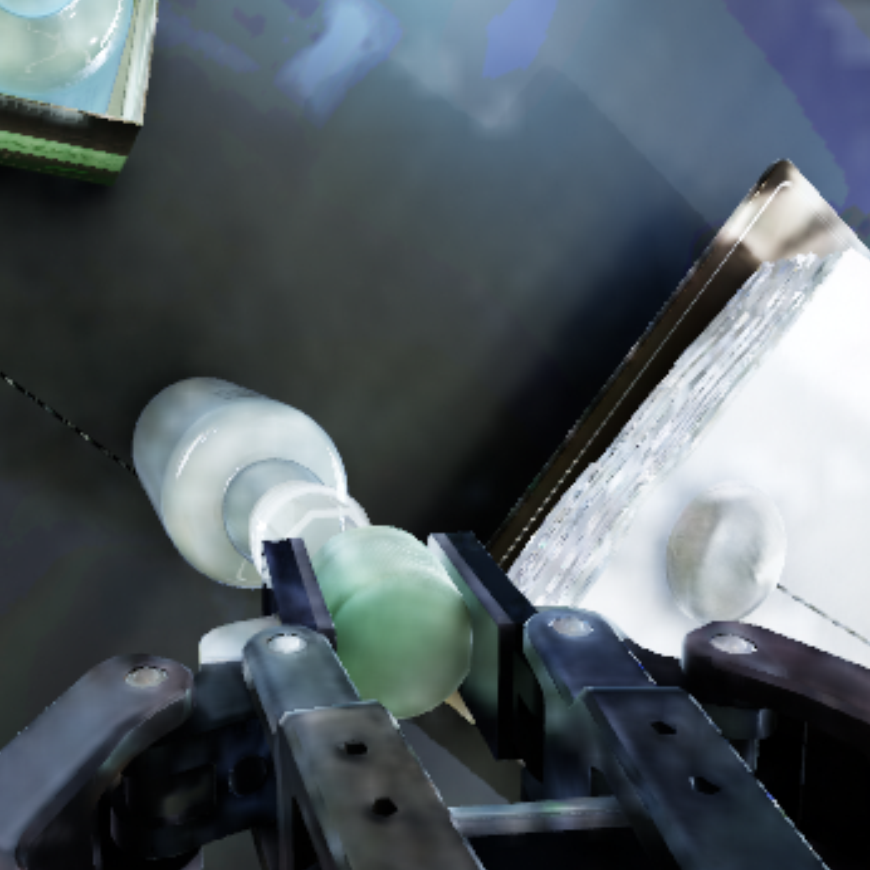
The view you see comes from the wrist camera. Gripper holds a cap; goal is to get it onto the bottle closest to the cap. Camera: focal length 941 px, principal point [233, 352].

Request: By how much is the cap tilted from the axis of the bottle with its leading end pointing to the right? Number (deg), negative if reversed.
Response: 7
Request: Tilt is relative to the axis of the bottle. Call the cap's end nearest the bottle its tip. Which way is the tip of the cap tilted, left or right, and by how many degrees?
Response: Right, 7 degrees
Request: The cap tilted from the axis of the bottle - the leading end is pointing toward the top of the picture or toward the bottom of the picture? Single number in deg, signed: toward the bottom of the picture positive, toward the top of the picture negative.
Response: -8
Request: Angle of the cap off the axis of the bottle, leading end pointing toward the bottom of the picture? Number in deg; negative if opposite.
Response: -8
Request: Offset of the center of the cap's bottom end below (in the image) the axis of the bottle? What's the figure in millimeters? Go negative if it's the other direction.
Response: 2.6
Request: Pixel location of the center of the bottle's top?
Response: [330, 560]
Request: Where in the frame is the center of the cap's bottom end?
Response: [370, 592]
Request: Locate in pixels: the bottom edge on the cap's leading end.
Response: [367, 659]
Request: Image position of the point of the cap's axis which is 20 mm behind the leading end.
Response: [398, 648]
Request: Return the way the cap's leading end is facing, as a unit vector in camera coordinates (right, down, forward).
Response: [-0.07, -0.18, 0.98]
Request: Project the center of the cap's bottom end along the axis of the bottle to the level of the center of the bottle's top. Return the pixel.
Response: [348, 573]
